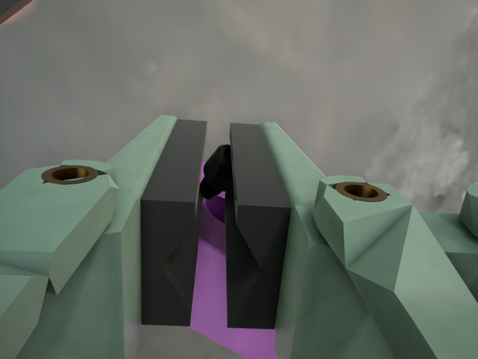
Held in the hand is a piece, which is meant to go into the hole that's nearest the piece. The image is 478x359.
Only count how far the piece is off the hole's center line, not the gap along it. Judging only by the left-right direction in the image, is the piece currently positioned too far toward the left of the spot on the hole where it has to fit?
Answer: Yes
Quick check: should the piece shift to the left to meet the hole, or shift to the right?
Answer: It should shift to the right.
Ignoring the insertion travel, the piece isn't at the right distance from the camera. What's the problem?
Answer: It's too close to the camera.
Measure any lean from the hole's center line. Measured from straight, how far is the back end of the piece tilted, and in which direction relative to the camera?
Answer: 9°, toward the camera
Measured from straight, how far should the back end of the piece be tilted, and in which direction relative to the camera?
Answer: 9°, away from the camera
